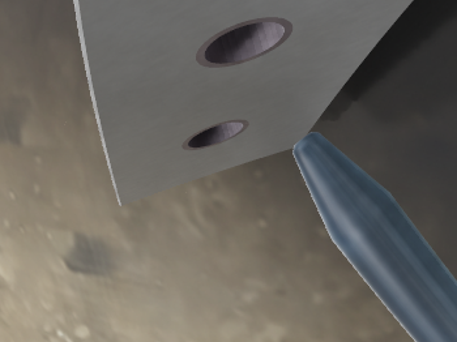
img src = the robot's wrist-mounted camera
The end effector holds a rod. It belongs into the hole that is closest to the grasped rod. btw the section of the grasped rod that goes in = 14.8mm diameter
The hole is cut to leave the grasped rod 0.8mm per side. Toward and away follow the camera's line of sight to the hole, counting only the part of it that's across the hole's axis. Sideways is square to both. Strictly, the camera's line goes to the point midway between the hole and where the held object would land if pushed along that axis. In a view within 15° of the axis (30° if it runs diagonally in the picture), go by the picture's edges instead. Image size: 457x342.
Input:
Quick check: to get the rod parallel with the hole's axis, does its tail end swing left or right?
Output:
left
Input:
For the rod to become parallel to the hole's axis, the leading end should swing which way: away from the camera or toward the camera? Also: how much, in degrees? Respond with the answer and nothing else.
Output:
11 deg away
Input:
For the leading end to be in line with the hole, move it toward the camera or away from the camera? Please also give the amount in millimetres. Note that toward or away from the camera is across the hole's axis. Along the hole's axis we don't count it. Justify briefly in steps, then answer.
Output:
Leading end at (302, 138), hole at (244, 43)
Gap along the axis ≈ 21.4 mm
Pushed straight in, it lands at (272, 41)
Its miss has a component of 7.5 px away from the camera
Scale that way ≈ 1.88 px/mm
Offset = 7.5 / 1.88 = 4.0 mm
=> 4.0 mm toward
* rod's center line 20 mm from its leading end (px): (362, 218)
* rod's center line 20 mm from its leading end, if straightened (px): (336, 234)
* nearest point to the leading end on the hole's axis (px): (275, 143)
